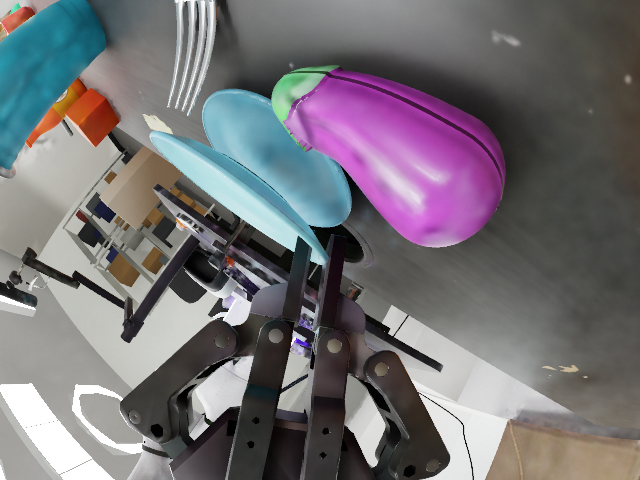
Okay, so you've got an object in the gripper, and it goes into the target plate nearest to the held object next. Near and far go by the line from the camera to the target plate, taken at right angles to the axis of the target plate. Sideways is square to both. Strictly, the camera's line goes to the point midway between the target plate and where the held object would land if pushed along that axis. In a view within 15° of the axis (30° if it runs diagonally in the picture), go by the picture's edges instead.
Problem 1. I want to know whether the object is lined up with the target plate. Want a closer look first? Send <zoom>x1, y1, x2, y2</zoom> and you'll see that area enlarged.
<zoom>120, 0, 480, 360</zoom>
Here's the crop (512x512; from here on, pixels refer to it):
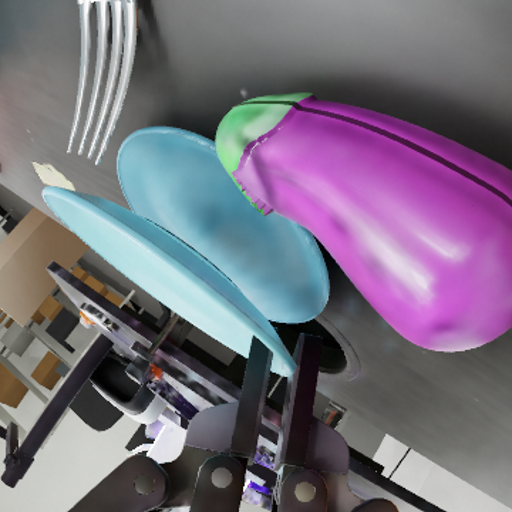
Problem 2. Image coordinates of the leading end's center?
(183, 262)
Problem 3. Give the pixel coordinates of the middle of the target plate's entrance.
(210, 237)
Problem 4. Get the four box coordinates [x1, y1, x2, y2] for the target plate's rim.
[120, 135, 318, 317]
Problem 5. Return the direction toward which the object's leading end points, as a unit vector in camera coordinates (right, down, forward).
[0.54, -0.82, 0.16]
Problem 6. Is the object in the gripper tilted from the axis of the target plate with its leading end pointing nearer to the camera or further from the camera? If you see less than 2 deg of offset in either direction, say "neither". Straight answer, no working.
nearer
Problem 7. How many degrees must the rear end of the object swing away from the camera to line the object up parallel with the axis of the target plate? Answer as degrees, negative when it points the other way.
-9
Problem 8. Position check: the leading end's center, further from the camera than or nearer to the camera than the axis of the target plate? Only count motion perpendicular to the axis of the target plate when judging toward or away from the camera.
nearer
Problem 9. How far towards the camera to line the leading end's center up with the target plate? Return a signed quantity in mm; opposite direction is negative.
-15.6
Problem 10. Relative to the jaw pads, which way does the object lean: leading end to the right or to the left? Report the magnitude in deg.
23 deg right
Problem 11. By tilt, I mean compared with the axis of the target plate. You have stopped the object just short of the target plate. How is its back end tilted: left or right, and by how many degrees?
Right, 4°
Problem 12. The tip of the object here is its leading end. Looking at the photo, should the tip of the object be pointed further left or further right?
It should be pointed further right.
